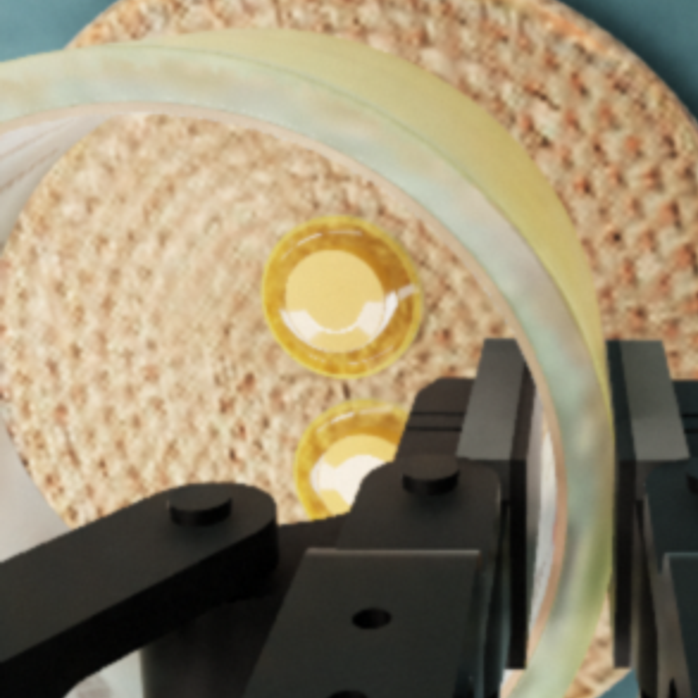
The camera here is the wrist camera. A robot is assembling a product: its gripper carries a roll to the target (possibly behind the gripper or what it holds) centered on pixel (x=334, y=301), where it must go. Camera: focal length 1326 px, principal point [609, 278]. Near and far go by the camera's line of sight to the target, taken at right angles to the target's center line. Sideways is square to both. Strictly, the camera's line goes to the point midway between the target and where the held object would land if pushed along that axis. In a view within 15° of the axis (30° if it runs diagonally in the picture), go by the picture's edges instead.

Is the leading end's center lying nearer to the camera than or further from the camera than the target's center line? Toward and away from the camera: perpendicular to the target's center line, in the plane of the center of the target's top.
Nearer
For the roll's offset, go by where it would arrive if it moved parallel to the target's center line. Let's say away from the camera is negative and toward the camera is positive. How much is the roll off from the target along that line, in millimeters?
+12.6 mm
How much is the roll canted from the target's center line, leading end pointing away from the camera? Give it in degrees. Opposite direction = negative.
9
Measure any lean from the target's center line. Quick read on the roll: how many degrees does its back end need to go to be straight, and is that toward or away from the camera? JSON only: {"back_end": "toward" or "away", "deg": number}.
{"back_end": "away", "deg": 9}
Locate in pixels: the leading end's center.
[276, 359]
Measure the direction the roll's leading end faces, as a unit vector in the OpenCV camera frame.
[-0.04, -0.22, 0.98]
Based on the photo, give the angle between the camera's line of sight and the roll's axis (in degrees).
20°
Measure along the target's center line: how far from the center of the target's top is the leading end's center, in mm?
55.1 mm
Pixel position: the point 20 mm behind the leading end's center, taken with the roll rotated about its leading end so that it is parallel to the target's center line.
[211, 399]
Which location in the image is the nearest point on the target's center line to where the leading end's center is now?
[193, 383]
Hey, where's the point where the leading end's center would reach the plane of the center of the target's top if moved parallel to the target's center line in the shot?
[399, 281]
